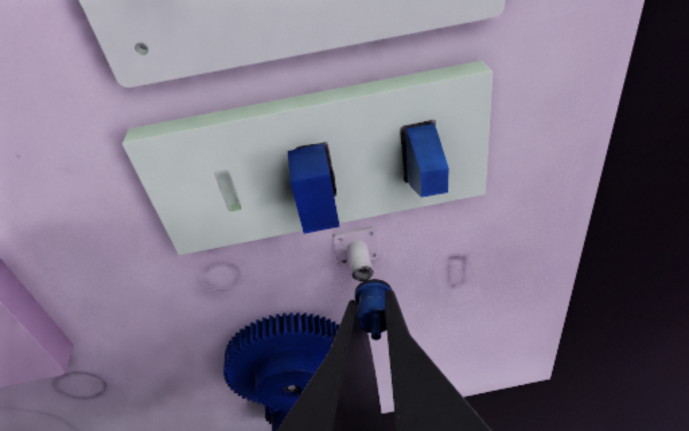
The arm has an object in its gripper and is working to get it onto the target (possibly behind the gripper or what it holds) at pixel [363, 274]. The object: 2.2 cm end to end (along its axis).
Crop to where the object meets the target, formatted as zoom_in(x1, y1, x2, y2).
zoom_in(290, 230, 430, 370)
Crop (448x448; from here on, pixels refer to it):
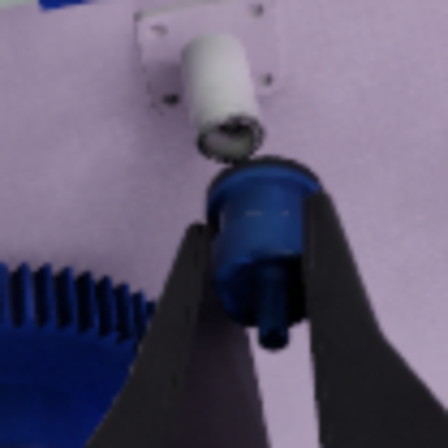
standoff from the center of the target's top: 6.5 mm
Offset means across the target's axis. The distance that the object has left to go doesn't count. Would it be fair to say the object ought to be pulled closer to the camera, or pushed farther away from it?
pulled
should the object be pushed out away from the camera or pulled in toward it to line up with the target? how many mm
pulled in toward the camera, 3.9 mm
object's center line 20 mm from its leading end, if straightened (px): (298, 334)
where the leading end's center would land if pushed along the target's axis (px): (255, 157)
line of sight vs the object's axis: 44°
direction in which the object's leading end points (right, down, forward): [0.01, -0.58, 0.82]
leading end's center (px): (265, 197)
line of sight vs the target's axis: 47°
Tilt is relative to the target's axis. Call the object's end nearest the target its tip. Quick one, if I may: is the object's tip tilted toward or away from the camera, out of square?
Away
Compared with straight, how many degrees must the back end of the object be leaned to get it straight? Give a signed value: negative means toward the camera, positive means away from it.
+5°
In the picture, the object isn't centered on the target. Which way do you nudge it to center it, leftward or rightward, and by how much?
Leftward, 2.3 mm
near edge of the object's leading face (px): (255, 153)
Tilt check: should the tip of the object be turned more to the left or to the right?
left
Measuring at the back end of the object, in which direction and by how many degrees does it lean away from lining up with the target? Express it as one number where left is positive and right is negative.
+7°
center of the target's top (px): (231, 140)
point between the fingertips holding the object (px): (278, 246)
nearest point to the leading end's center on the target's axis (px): (240, 180)
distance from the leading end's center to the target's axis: 4.6 mm
